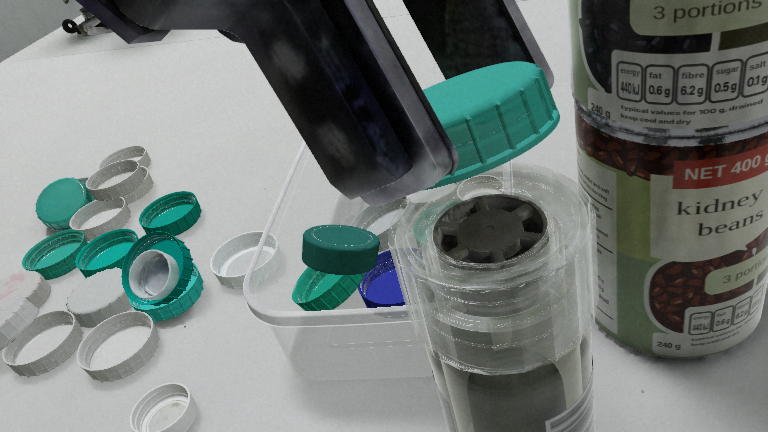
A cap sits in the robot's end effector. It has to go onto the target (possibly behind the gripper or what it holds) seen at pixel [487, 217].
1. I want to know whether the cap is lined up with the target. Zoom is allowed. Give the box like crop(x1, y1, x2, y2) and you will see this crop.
crop(320, 0, 690, 370)
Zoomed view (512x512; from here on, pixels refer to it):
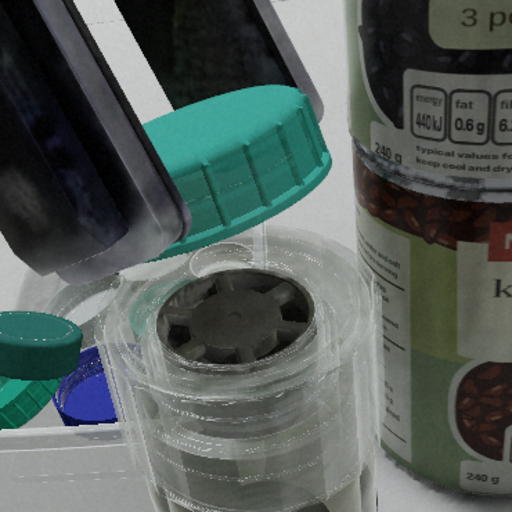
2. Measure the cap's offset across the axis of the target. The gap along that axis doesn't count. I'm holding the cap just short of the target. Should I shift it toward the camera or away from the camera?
I should shift it toward the camera.
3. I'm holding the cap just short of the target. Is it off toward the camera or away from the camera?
It's off away from the camera.
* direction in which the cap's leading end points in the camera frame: [0.38, 0.86, 0.33]
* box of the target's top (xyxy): [92, 222, 381, 401]
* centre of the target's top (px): (231, 300)
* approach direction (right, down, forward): [0.22, 0.79, 0.58]
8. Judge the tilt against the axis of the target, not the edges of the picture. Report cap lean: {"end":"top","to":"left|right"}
{"end":"top","to":"left"}
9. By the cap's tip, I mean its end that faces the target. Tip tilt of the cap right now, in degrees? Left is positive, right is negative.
-11°
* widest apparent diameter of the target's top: 291 px
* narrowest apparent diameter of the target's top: 176 px
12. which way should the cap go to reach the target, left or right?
right
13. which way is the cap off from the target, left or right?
left
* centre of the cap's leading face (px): (200, 203)
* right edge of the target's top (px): (378, 277)
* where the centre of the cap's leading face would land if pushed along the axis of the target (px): (216, 300)
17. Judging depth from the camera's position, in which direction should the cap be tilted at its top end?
Toward the camera's position
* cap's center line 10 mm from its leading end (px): (177, 143)
